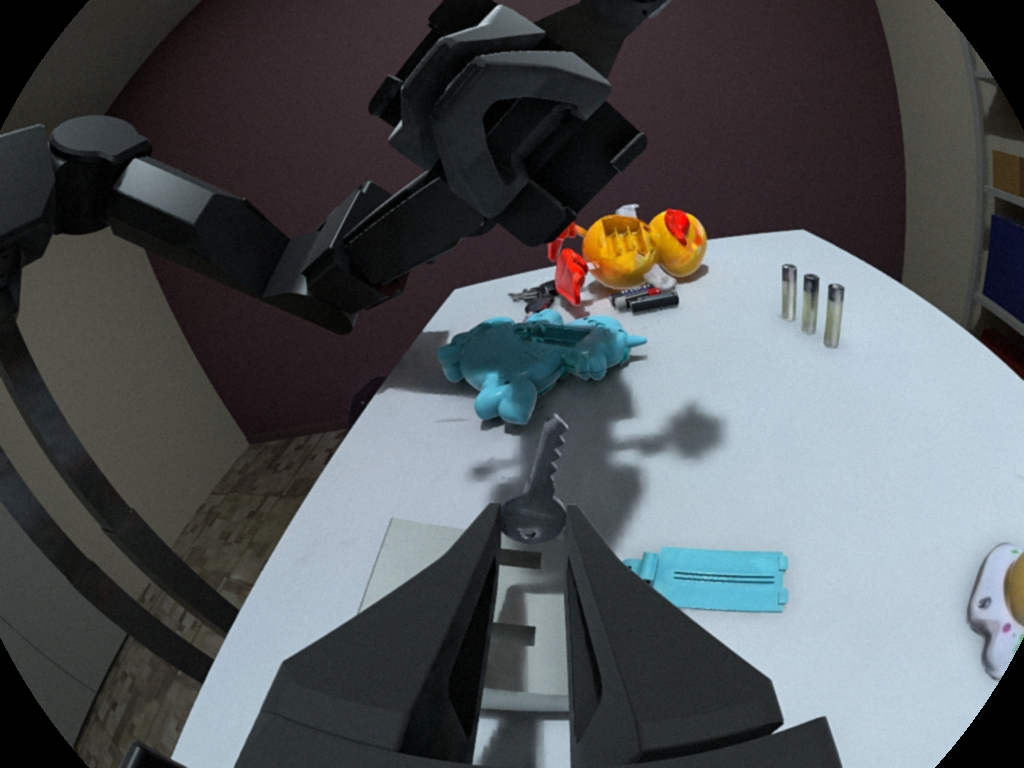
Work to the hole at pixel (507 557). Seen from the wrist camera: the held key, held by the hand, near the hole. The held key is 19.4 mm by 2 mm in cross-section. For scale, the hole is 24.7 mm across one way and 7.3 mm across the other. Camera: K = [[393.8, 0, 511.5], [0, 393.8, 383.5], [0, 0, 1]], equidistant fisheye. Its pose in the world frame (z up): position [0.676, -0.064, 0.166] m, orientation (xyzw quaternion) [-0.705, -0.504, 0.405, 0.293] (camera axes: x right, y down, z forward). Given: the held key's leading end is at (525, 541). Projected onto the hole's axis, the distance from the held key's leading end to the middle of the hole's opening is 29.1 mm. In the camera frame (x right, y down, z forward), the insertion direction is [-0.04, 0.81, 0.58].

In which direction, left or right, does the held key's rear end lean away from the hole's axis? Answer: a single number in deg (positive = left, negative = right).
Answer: -6

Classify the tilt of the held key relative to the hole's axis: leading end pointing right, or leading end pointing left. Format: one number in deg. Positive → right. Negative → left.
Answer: -6

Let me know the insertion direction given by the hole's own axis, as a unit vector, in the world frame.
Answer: [-0.13, -0.30, -0.95]

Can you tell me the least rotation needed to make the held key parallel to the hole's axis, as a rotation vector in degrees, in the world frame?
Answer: [9, 11, -5]

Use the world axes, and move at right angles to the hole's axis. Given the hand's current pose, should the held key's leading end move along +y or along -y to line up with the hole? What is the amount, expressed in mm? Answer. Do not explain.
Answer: 2.0 mm -y

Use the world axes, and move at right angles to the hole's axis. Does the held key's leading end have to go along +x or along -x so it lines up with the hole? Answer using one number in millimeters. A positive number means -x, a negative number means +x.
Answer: 10.9

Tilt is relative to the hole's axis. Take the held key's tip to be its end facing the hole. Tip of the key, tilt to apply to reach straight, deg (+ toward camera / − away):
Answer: -14°

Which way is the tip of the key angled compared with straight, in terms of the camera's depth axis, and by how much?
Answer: Toward the camera, 14°

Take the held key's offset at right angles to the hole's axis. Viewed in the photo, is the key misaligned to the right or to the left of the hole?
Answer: Right

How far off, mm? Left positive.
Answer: -5.2 mm

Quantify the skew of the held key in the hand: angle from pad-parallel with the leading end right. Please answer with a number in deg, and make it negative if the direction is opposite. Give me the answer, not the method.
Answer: -10

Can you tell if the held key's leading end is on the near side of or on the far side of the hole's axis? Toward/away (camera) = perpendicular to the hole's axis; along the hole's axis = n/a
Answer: near side

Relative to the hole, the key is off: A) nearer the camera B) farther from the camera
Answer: A

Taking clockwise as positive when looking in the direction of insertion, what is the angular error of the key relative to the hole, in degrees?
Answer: -2°
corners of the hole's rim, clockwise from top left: (476, 545), (541, 552), (540, 569), (472, 561)
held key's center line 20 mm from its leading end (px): (539, 488)
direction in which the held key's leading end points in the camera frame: [-0.16, 0.91, 0.37]
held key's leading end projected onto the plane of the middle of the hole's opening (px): (519, 582)
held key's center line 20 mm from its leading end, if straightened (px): (530, 500)
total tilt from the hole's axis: 15°
